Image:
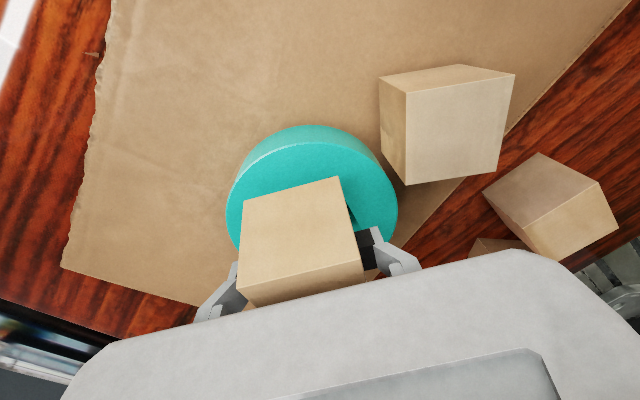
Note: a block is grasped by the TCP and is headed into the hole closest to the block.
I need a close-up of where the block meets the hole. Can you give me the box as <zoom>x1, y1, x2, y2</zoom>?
<zoom>150, 60, 400, 310</zoom>
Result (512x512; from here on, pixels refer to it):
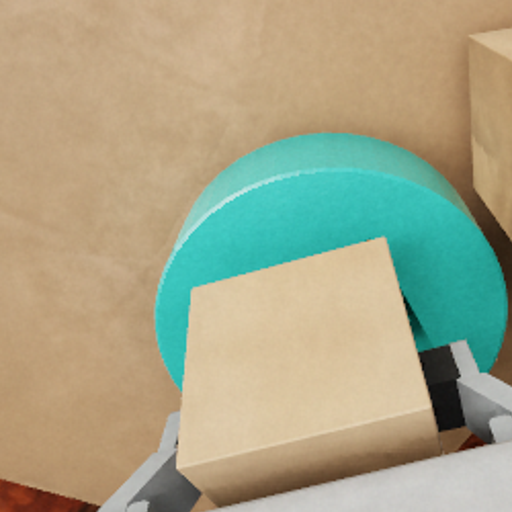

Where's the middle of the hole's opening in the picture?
(334, 336)

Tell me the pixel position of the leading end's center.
(313, 321)

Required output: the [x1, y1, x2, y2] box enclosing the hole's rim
[220, 237, 439, 417]

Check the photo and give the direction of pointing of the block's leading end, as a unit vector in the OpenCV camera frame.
[-0.13, -0.71, 0.69]

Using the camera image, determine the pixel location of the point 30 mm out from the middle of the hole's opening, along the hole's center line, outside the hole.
(338, 388)

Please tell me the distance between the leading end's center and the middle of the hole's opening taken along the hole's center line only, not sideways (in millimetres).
19.2

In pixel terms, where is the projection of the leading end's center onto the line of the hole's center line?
(336, 368)

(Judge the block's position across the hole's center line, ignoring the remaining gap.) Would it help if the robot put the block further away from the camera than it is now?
Yes

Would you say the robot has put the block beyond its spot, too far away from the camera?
No

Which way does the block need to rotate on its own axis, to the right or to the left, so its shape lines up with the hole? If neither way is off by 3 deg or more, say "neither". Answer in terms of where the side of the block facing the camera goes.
left

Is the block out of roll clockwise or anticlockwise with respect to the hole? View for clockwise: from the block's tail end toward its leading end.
clockwise

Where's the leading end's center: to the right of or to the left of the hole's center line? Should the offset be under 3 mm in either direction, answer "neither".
left

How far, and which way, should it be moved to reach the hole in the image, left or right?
7.1 mm right

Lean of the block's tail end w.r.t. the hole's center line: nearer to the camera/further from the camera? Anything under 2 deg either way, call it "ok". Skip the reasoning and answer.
further

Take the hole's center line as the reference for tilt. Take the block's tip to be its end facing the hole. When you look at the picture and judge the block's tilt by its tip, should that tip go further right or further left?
The tip should go further right.

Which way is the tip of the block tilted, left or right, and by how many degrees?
Left, 4 degrees

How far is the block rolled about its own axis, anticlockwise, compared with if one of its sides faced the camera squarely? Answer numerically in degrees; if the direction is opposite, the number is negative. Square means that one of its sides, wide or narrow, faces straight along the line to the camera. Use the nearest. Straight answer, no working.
11
